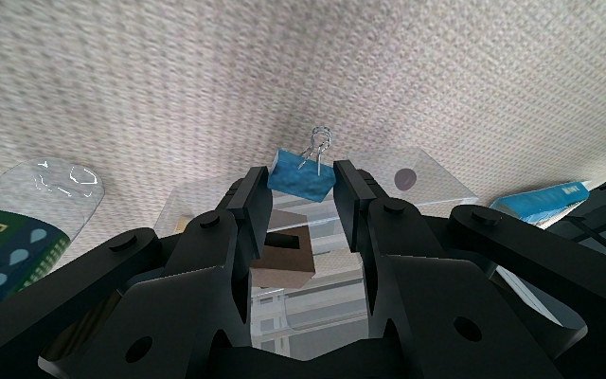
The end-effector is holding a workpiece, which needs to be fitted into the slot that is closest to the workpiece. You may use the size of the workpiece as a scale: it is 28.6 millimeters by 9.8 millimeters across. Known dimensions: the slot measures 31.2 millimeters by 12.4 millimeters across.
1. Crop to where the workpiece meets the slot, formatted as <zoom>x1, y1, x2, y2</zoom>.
<zoom>190, 100, 410, 320</zoom>
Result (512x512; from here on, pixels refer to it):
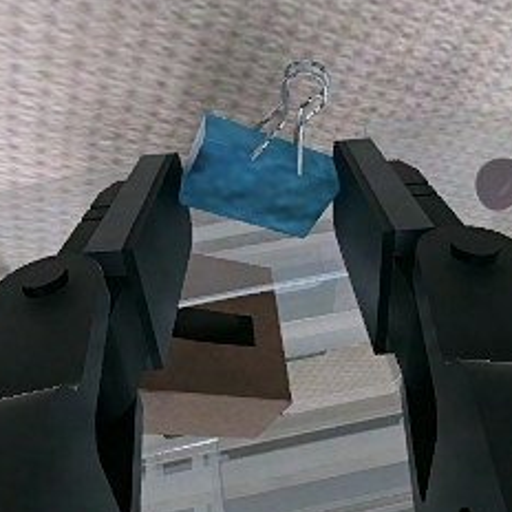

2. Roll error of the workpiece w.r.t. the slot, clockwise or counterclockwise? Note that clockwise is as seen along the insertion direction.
clockwise

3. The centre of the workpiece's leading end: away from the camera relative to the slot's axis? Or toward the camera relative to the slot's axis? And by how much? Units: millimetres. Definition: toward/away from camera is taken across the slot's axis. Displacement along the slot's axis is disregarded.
toward, 18 mm

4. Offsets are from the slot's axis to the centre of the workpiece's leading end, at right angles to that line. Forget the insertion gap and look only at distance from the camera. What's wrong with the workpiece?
Too close to the camera.

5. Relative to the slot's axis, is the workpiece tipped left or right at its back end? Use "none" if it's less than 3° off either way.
none
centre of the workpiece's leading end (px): (242, 208)
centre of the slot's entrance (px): (211, 326)
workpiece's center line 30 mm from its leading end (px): (307, 90)
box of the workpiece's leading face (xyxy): [175, 175, 303, 240]
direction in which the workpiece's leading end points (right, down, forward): [-0.41, 0.69, 0.60]
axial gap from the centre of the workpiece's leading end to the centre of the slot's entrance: 64 mm
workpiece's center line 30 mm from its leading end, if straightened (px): (307, 90)
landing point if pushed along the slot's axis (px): (163, 353)
